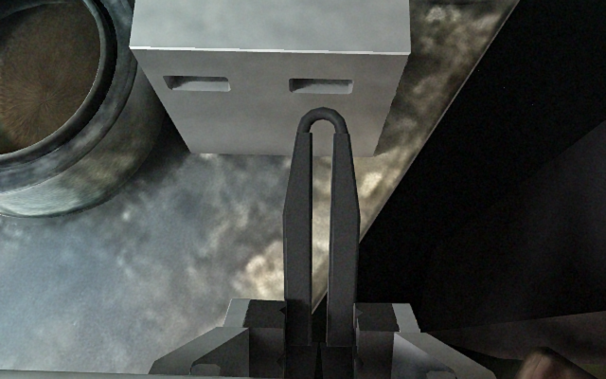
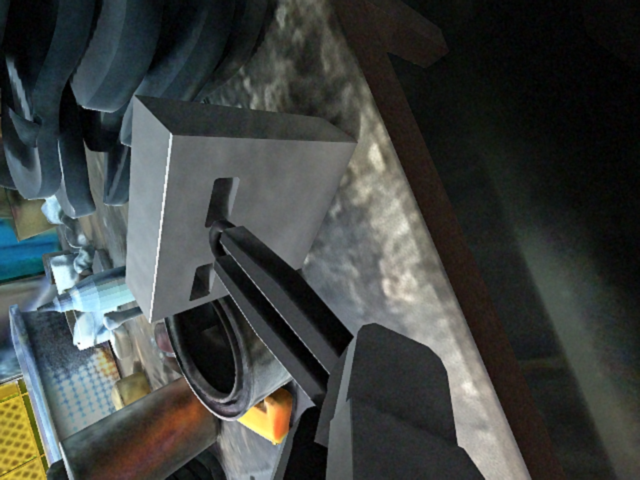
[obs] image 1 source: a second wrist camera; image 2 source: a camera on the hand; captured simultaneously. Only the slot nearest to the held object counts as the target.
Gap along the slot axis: 12.9 mm
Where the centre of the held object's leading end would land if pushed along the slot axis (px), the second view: (192, 205)
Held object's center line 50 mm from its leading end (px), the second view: (313, 347)
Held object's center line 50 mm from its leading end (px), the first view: (320, 271)
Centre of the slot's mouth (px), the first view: (320, 86)
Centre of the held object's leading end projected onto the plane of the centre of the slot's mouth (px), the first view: (323, 69)
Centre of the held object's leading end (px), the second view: (211, 228)
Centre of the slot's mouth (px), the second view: (222, 203)
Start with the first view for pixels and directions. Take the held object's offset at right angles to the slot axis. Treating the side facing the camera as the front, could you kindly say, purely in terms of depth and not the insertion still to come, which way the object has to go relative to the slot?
Toward the back
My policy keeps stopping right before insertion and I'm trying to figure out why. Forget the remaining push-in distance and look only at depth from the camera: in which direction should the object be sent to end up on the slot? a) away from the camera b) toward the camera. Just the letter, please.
a
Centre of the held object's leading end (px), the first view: (323, 107)
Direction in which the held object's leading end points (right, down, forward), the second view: [-0.66, -0.61, 0.44]
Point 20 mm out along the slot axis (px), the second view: (253, 236)
